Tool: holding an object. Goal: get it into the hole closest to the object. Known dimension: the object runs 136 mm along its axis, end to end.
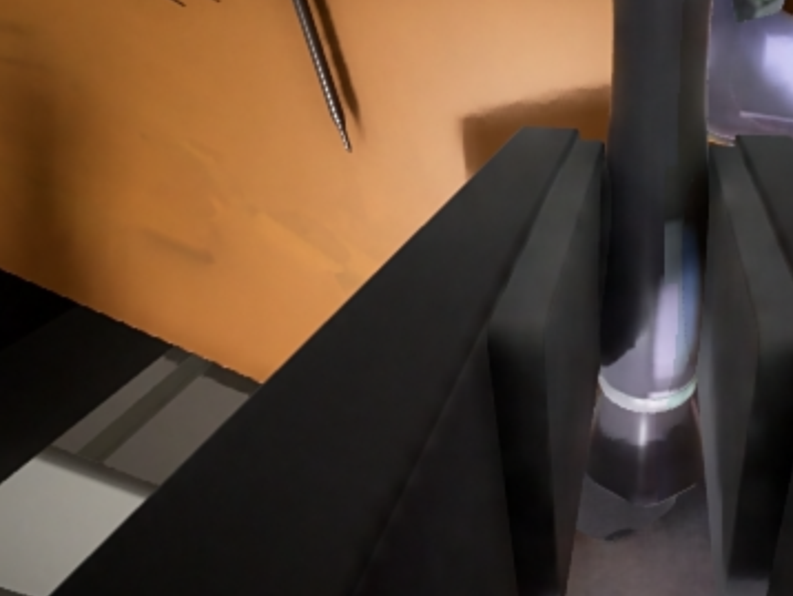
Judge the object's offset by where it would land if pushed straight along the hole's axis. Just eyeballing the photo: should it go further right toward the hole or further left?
It should go further left.

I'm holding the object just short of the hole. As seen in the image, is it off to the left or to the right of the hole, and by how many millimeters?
To the right, 4.8 mm

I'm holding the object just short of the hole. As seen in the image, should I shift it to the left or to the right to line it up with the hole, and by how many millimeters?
To the left, 4.8 mm

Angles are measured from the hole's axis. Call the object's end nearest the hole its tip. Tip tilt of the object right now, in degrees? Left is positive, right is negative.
+5°
